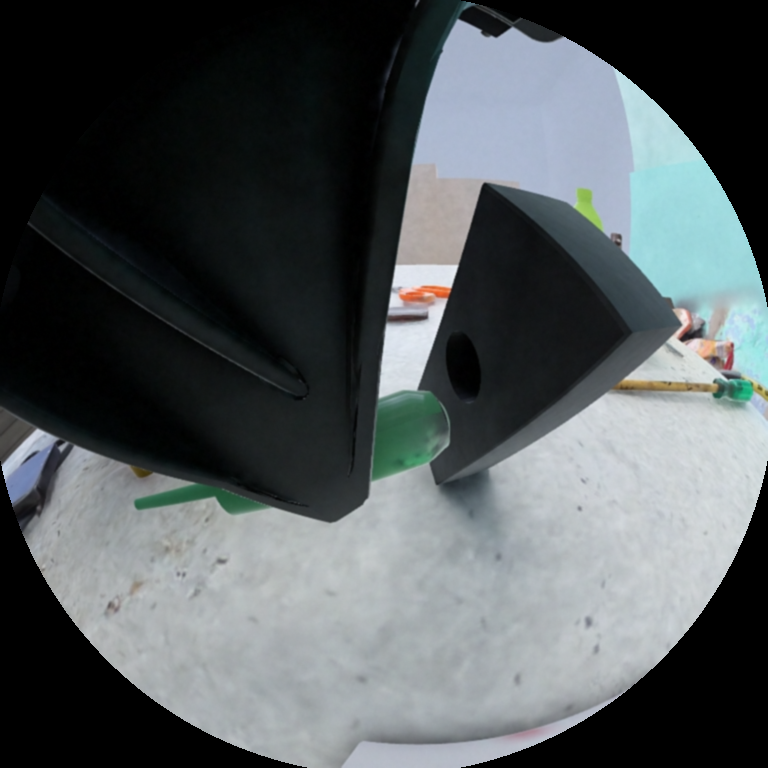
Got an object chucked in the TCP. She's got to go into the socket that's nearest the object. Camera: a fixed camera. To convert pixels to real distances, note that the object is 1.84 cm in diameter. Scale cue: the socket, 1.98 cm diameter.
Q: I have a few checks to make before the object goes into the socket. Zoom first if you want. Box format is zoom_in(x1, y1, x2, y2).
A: zoom_in(360, 290, 610, 540)
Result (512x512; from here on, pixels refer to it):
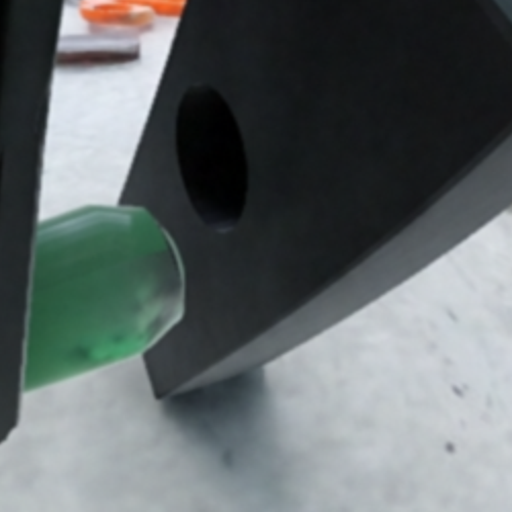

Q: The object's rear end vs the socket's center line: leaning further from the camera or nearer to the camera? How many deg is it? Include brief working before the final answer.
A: Leading end at (173, 257)
10 mm back along its center line: (94, 286)
If it were straight, that would be at (92, 276)
The difference has a component of 1.8 px further from the camera
At about 2.07 px/mm, that's 1.8 / 2.07 = 0.9 mm
Its rear end leans asin(0.9 / 10) = 5° that way, so its leading end points nearer to the camera
Final answer: further, 5°

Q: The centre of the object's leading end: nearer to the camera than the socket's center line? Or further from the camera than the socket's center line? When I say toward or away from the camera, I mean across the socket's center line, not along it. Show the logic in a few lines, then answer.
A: Leading end at (173, 257), socket at (207, 158)
Gap along the axis ≈ 9.5 mm
Pushed straight in, it lands at (242, 240)
Its miss has a component of 17.0 px nearer to the camera
Scale that way ≈ 3.57 px/mm
Offset = 17.0 / 3.57 = 4.8 mm
Final answer: nearer

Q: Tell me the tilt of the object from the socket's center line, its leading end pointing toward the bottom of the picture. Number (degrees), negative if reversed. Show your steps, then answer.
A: Leading end at (173, 257)
10 mm back along its center line: (94, 286)
If it were straight, that would be at (92, 276)
The difference has a component of 11.2 px toward the bottom of the picture
At about 8.67 px/mm, that's 11.2 / 8.67 = 1.3 mm
Its rear end leans asin(1.3 / 10) = 7° that way, so its leading end points toward the top of the picture
Final answer: -7

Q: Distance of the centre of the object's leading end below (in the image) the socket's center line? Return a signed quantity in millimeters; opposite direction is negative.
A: 11.3

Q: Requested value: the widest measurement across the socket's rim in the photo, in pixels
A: 152 px

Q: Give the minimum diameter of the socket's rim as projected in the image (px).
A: 67 px

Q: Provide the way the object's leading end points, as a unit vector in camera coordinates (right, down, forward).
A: [0.95, -0.31, 0.09]

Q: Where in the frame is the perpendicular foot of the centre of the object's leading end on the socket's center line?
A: (141, 170)
